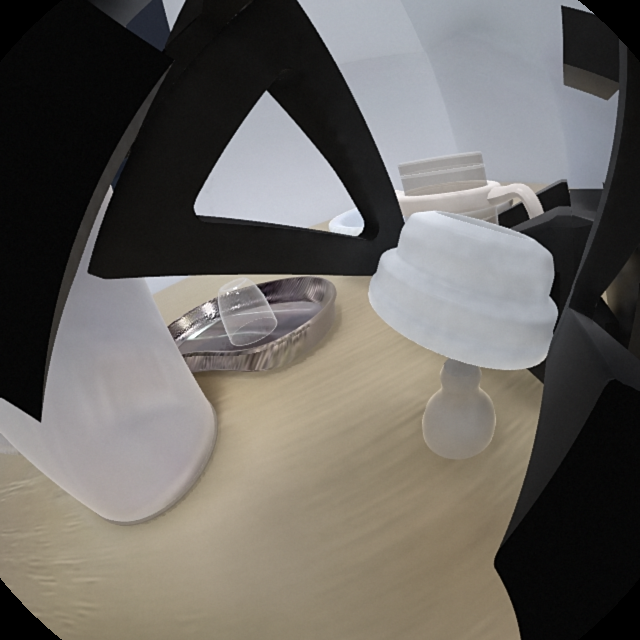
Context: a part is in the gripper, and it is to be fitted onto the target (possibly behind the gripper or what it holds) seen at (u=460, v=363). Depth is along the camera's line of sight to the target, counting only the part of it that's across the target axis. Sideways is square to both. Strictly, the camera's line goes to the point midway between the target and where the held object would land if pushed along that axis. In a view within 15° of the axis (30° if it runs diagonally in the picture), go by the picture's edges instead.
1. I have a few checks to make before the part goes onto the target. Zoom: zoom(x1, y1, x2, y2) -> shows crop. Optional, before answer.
zoom(340, 150, 590, 400)
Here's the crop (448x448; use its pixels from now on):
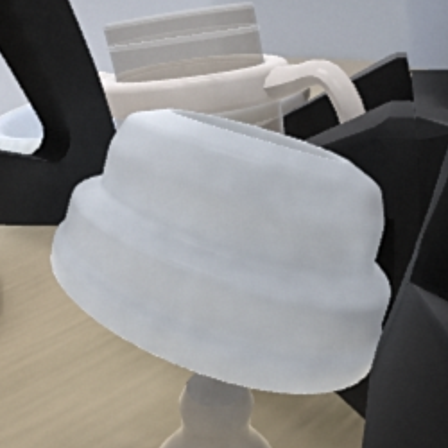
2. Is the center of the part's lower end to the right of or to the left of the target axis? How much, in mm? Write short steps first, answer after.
Bottom at (218, 289), target at (216, 382)
Gap along the axis ≈ 12.8 mm
Pushed straight on, it lands at (220, 358)
Its miss has a component of 4.8 px to the right
Scale that way ≈ 6.13 px/mm
Offset = 4.8 / 6.13 = 0.8 mm
Final answer: right, 0.8 mm
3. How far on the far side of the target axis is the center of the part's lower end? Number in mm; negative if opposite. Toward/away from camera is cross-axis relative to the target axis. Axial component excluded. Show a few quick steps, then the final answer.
Bottom at (218, 289), target at (216, 382)
Gap along the axis ≈ 12.8 mm
Pushed straight on, it lands at (220, 358)
Its miss has a component of 24.1 px further from the camera
Scale that way ≈ 4.0 px/mm
Offset = 24.1 / 4.0 = 6.0 mm
Final answer: 6.0
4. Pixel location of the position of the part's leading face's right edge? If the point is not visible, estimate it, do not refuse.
(365, 334)
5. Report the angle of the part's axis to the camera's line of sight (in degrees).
69°
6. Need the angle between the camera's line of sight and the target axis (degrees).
50°
